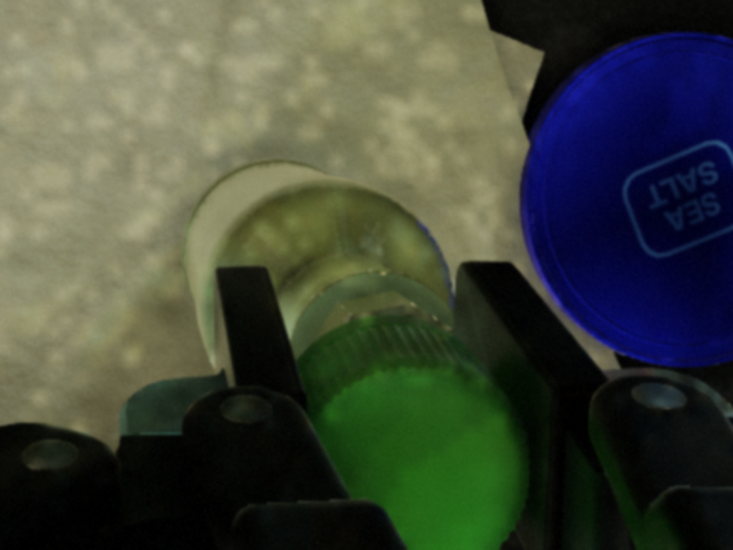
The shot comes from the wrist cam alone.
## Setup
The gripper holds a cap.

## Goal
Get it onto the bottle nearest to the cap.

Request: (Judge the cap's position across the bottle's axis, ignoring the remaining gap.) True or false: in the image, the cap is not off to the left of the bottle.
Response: False
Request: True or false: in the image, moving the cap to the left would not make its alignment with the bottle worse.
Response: False
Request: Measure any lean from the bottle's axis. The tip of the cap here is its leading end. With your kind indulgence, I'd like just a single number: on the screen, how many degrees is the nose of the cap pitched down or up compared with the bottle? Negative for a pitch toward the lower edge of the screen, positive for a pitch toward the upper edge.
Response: +9°
